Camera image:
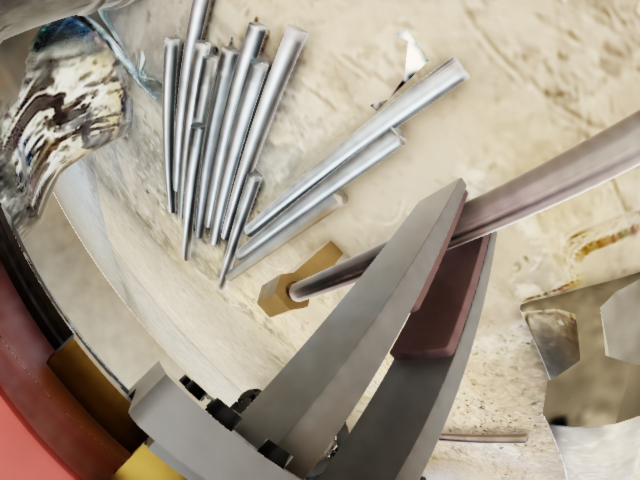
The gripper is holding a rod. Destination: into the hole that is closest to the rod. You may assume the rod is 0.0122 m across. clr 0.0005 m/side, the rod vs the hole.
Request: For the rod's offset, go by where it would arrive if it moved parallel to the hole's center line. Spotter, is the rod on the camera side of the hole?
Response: Yes
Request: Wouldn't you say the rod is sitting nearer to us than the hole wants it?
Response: Yes
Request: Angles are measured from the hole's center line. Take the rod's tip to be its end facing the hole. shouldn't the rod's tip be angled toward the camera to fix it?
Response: yes
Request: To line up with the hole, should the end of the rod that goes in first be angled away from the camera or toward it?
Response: toward
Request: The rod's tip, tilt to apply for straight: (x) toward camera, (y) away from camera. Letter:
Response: x
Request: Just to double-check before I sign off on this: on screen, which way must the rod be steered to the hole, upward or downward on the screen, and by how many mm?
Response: Upward, 2.0 mm
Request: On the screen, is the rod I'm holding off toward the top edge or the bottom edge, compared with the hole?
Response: bottom
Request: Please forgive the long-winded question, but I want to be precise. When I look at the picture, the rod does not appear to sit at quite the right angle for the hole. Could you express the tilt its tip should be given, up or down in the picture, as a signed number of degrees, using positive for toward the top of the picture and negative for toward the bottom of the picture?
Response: -2°
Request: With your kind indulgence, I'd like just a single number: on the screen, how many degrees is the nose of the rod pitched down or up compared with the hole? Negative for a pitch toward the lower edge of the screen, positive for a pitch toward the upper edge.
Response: +2°
